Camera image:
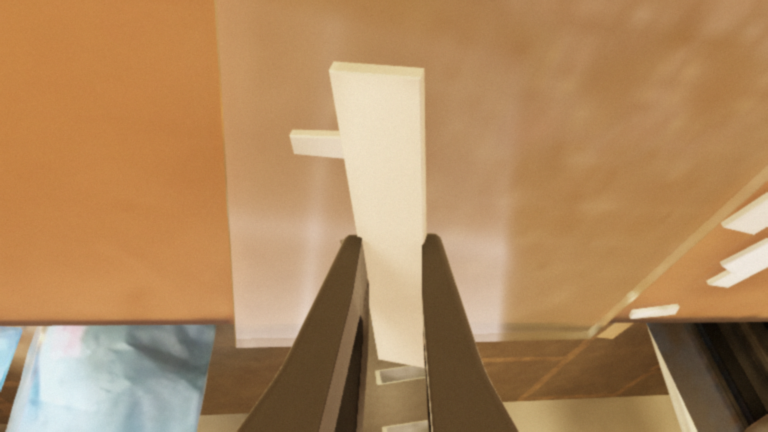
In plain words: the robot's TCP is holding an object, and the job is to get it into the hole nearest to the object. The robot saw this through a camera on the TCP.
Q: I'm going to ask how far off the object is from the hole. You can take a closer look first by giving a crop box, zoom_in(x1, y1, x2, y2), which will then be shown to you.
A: zoom_in(330, 260, 480, 410)
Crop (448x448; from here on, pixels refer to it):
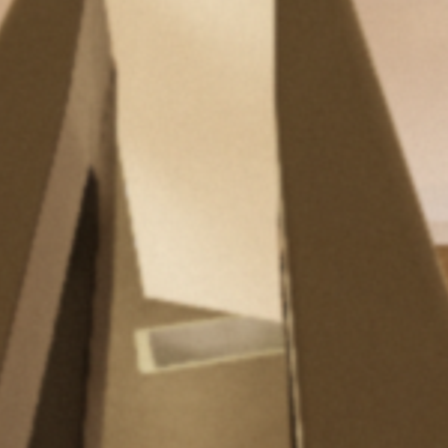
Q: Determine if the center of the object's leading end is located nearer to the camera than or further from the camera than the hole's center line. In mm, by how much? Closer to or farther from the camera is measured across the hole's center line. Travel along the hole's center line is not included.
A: further, 2.8 mm
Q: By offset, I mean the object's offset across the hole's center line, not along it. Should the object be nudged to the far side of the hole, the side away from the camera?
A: No
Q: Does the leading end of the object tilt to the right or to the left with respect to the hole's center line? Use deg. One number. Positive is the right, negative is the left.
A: 0
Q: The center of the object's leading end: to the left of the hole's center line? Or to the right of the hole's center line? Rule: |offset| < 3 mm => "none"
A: none
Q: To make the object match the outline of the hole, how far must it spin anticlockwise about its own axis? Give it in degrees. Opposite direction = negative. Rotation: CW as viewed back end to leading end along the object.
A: 21
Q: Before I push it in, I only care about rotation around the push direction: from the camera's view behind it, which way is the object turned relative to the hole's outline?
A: Clockwise
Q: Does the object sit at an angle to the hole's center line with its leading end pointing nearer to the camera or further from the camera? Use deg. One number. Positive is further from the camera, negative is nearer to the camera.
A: -5
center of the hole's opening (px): (226, 338)
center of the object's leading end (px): (218, 297)
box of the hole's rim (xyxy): [147, 308, 307, 369]
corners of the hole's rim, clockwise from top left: (147, 331), (300, 308), (307, 345), (151, 369)
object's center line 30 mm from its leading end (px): (196, 104)
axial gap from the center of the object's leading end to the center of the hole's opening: 2.5 mm
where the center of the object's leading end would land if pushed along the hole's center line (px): (219, 308)
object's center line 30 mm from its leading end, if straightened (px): (199, 135)
